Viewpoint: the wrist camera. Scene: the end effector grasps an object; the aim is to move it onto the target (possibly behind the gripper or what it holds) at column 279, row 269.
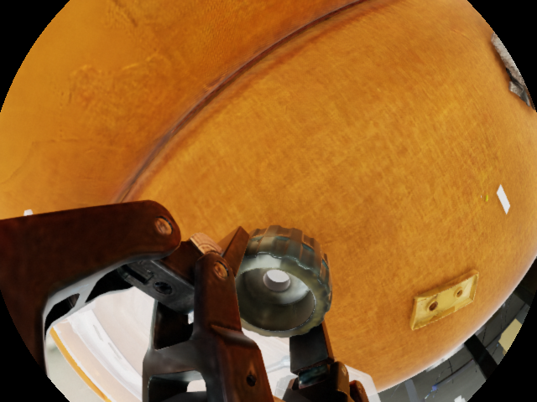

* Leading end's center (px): [279, 271]
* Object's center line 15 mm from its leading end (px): [275, 286]
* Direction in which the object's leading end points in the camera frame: [0.19, -0.21, 0.96]
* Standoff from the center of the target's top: 0.0023 m
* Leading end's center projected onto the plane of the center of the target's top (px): [279, 269]
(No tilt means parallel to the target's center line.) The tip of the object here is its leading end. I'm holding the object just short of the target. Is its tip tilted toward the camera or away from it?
Toward the camera.
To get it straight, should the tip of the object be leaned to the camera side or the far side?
Lean it 4° to the far side.
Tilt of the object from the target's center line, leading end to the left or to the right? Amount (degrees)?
1 deg left
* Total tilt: 4 deg
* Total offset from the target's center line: 0.0006 m
